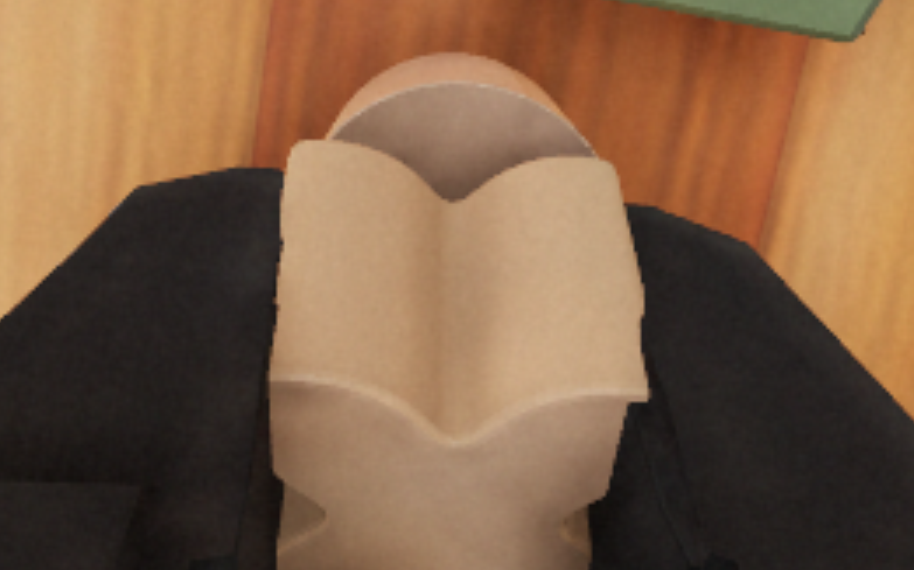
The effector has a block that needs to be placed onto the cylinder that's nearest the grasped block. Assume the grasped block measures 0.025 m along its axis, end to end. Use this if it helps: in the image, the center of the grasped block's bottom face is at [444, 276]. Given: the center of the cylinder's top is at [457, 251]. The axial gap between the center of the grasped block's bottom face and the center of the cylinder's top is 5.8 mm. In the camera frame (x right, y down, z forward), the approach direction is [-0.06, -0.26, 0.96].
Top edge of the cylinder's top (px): [454, 80]
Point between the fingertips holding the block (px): [443, 319]
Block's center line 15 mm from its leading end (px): [445, 409]
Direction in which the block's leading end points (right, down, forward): [-0.05, -0.61, 0.79]
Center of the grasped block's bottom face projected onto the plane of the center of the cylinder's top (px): [444, 257]
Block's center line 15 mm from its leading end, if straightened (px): [447, 337]
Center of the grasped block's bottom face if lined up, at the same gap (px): [458, 269]

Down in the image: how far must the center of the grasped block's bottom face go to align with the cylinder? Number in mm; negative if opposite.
-0.5

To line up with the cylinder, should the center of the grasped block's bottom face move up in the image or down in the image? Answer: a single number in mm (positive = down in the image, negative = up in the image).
-0.5

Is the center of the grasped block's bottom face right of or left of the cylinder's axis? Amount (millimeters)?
1.1 mm left

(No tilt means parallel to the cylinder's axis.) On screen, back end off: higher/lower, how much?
Lower, 22°

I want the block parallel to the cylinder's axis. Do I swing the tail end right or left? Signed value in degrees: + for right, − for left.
+1

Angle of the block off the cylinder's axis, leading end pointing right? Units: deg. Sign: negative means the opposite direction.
+1
